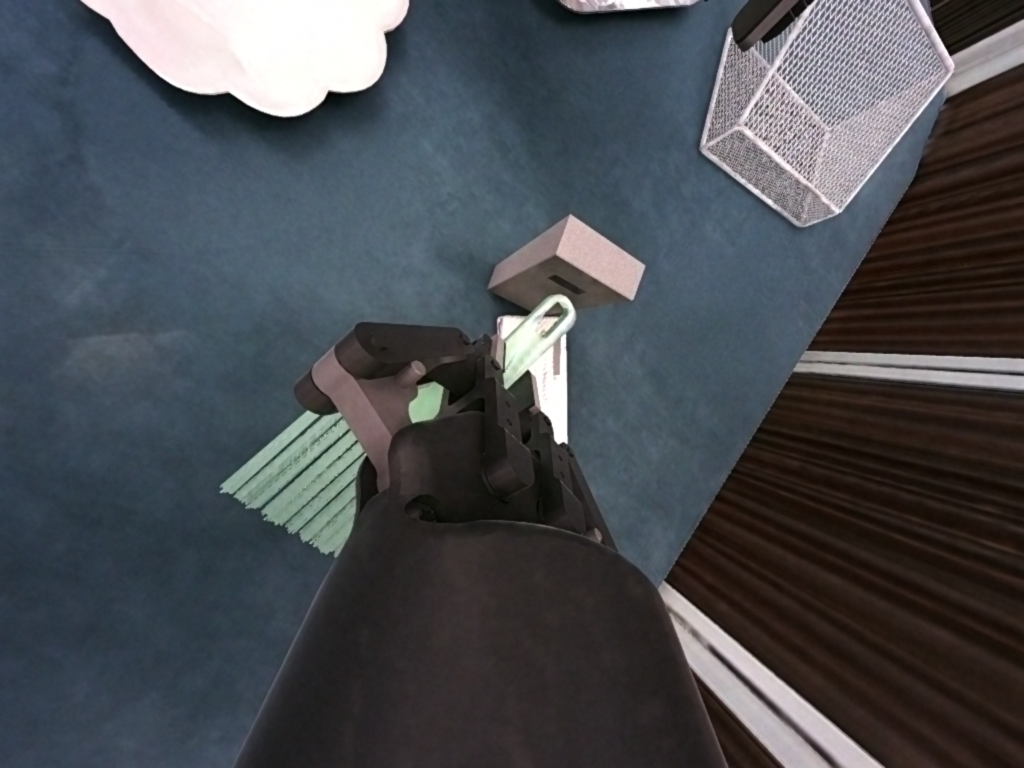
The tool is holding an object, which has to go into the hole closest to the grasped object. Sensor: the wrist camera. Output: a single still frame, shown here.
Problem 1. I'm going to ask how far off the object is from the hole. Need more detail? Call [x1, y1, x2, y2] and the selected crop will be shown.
[480, 270, 660, 450]
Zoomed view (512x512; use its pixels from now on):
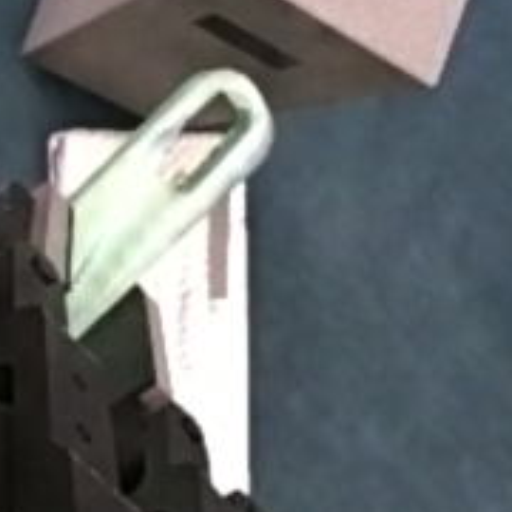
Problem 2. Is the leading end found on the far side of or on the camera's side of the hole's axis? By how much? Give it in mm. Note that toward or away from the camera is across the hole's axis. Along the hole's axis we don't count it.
Far side, 0.5 mm
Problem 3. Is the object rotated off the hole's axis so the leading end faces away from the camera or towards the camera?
Away
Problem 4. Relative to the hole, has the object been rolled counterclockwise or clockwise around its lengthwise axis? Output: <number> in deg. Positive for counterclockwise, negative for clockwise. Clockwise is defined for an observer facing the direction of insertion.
0
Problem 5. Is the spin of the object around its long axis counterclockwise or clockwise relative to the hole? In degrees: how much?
0 degrees
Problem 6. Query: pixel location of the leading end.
[252, 93]
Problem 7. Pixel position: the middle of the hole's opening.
[247, 43]
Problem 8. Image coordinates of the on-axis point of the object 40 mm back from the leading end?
[112, 227]
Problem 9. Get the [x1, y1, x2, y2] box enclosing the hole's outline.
[190, 12, 304, 70]
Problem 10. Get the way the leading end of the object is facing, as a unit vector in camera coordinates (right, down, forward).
[0.72, -0.69, 0.05]
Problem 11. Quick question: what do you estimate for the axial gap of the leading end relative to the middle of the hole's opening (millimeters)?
9.4 mm
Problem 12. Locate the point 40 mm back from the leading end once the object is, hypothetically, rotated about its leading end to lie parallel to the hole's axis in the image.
[186, 276]
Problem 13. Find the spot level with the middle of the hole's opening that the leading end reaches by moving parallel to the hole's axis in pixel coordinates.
[267, 51]
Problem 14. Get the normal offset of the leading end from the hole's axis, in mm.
4.5 mm
